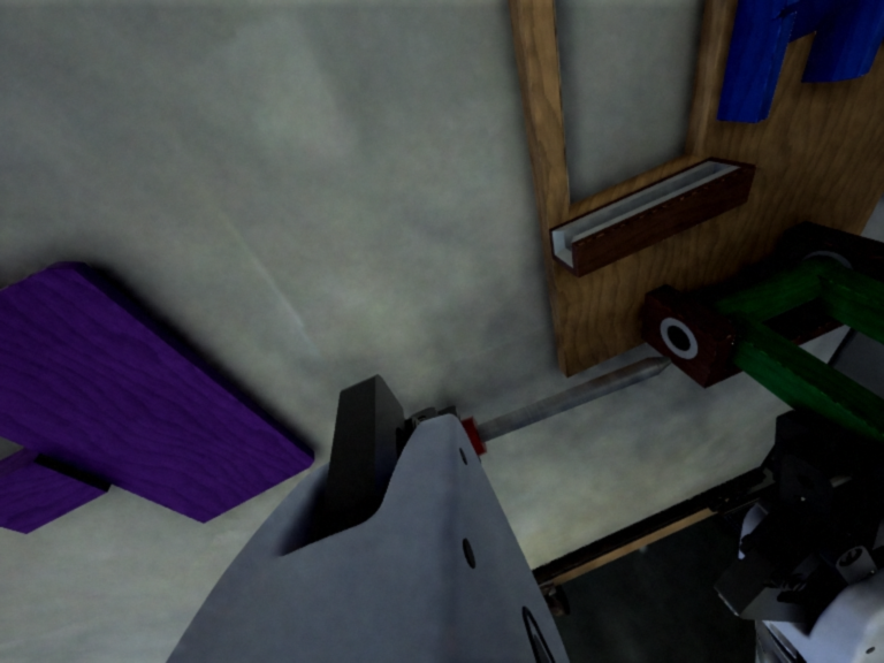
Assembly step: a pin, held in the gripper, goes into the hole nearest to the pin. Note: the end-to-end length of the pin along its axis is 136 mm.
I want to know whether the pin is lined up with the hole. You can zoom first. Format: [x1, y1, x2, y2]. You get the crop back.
[610, 270, 750, 410]
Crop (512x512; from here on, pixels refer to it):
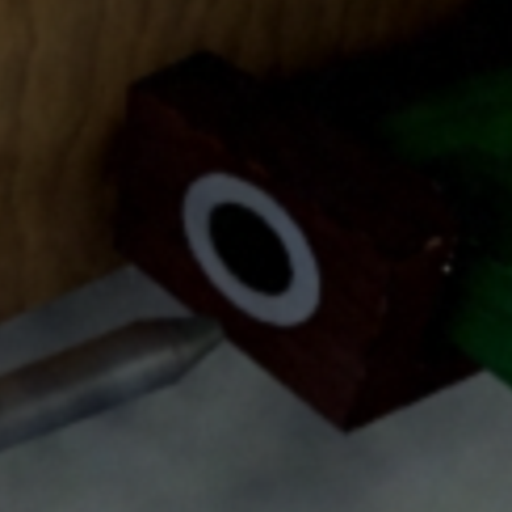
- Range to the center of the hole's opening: 19.1 cm

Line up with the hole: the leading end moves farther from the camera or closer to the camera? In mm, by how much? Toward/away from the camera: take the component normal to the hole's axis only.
Closer, 3 mm

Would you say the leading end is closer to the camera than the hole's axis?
No
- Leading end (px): [216, 327]
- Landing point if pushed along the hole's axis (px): [271, 303]

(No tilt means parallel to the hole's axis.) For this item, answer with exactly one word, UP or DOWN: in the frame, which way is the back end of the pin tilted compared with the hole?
UP

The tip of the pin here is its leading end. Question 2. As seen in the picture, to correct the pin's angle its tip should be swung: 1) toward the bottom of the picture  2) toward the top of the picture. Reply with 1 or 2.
2
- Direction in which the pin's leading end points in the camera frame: [0.91, -0.40, -0.12]
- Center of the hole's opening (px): [249, 248]

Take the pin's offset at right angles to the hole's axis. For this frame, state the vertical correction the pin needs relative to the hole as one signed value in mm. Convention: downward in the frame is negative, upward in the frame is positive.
+7 mm

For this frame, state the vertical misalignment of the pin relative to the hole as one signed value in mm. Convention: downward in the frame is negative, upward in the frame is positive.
-7 mm
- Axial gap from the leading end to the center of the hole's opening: 8 mm
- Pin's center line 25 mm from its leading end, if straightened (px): [39, 408]

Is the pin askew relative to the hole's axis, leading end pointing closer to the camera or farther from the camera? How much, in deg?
Closer, 6 deg

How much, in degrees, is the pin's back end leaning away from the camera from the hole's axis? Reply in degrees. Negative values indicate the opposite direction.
6
